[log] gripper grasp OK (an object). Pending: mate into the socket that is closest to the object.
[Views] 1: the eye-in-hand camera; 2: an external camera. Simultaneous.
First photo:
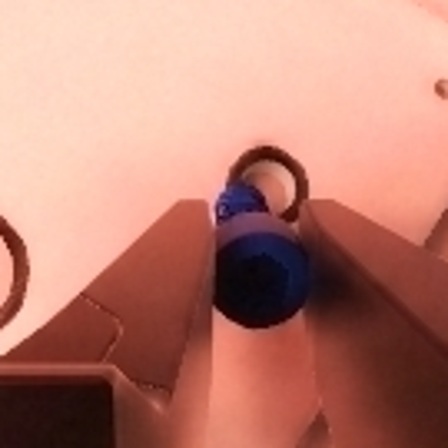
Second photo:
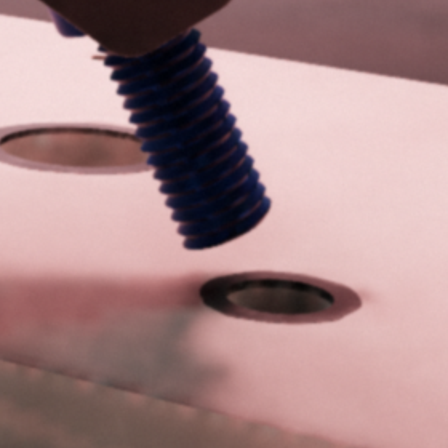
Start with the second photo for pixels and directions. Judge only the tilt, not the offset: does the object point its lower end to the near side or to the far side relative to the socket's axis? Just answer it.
far side
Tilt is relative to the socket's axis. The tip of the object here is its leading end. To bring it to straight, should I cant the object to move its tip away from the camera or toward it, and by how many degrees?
Tip toward the camera, 5°
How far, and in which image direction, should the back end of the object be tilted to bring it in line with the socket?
26° to the right
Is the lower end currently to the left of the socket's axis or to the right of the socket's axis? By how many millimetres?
5 mm left
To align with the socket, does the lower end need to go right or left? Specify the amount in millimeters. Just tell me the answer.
5 mm right
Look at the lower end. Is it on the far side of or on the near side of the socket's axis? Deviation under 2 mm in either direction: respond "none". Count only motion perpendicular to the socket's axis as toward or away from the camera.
far side
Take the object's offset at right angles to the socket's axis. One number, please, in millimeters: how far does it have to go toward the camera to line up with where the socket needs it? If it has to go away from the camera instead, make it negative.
+4 mm
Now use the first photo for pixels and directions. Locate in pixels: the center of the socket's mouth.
x=267, y=187
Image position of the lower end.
x=240, y=208
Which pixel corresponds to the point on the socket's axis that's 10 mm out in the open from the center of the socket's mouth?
x=275, y=176
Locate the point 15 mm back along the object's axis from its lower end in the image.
x=249, y=243
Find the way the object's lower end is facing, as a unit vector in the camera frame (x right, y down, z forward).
[0.01, -0.25, 0.97]
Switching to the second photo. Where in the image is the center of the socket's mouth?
x=279, y=296
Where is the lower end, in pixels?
x=228, y=226
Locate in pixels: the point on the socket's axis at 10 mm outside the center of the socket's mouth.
x=288, y=175
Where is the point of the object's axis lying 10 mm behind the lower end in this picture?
x=181, y=117
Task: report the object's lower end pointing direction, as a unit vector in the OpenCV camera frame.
[0.36, 0.89, 0.26]
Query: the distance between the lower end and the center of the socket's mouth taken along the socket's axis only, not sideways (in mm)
4
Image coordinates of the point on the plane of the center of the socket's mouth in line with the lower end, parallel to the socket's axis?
x=224, y=277
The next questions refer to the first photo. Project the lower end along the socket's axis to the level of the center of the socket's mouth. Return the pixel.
x=238, y=212
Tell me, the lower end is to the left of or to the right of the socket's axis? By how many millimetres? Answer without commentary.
5 mm left
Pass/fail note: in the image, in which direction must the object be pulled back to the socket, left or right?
Right
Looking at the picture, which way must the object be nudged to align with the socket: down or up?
Up
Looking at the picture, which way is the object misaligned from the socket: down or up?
Down
